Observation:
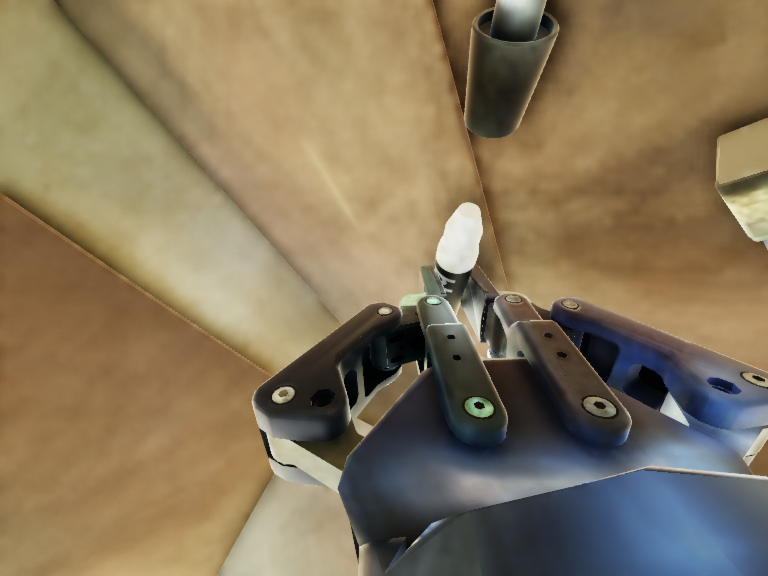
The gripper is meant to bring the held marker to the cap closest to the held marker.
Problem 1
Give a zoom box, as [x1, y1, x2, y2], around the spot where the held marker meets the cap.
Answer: [350, 70, 580, 300]
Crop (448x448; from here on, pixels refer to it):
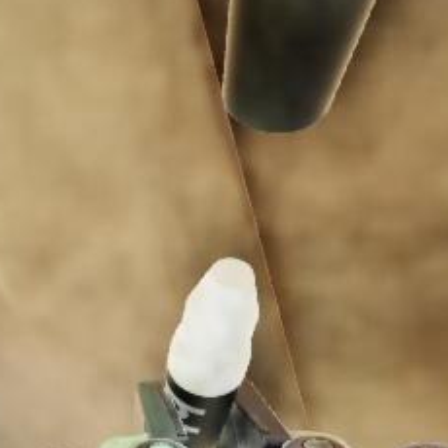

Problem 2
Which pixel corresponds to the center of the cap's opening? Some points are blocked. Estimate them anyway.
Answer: x=275, y=98

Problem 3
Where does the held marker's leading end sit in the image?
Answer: x=232, y=273

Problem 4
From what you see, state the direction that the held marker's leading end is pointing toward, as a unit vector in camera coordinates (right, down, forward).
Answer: [-0.01, -0.52, -0.86]

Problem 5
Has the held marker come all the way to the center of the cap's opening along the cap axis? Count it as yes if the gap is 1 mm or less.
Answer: No

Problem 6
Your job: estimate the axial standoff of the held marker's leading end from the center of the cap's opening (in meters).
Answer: 0.0332

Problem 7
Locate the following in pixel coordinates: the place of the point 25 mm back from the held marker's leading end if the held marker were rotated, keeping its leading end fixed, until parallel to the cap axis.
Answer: x=212, y=354

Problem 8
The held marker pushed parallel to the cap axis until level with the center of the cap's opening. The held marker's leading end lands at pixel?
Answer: x=272, y=111

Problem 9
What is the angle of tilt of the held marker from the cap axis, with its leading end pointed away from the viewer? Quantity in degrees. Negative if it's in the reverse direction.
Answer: 1

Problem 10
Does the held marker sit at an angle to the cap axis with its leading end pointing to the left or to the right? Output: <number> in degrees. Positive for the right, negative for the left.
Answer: 2

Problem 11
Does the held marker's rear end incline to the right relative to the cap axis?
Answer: No

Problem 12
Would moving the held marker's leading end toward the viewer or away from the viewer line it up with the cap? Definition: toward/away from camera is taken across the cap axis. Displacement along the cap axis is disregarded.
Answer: Away

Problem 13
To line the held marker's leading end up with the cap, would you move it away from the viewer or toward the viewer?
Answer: Away

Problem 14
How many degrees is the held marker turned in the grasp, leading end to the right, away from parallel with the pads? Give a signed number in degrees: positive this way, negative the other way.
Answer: 0
